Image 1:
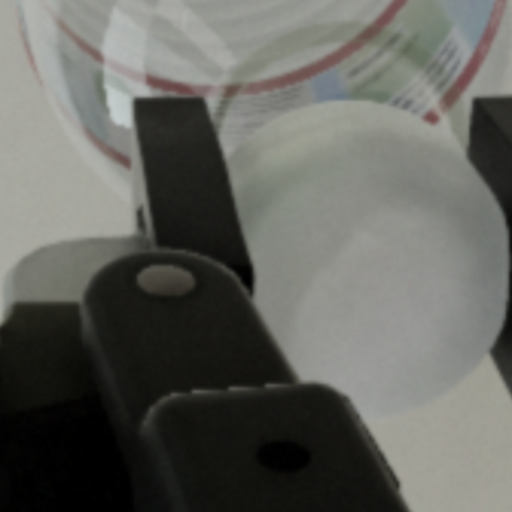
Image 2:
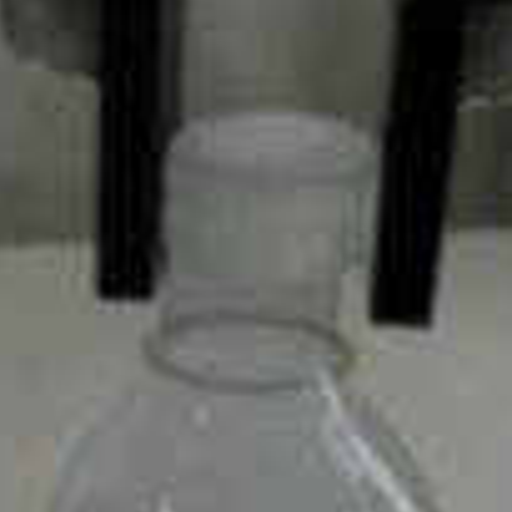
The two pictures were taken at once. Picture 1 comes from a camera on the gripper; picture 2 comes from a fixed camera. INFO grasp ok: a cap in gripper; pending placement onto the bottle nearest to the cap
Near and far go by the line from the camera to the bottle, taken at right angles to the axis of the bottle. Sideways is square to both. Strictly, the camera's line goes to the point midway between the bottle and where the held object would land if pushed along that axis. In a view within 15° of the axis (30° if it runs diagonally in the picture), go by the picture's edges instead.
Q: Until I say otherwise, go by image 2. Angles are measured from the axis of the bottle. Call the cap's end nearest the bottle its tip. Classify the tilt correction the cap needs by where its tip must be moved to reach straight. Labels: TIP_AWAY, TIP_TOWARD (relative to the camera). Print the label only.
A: TIP_TOWARD

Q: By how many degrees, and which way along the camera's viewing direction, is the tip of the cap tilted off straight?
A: 10° away from the camera

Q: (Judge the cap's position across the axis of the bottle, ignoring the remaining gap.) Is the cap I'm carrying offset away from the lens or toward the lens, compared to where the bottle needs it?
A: It's offset away from the lens.

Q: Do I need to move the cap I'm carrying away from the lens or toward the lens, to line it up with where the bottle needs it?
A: I need to move it toward the lens.

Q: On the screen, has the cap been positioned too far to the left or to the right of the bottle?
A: It has been positioned too far to the right.

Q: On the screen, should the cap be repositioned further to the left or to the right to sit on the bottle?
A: It should be repositioned further to the left.

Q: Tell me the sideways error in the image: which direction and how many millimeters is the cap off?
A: Right, 2 mm
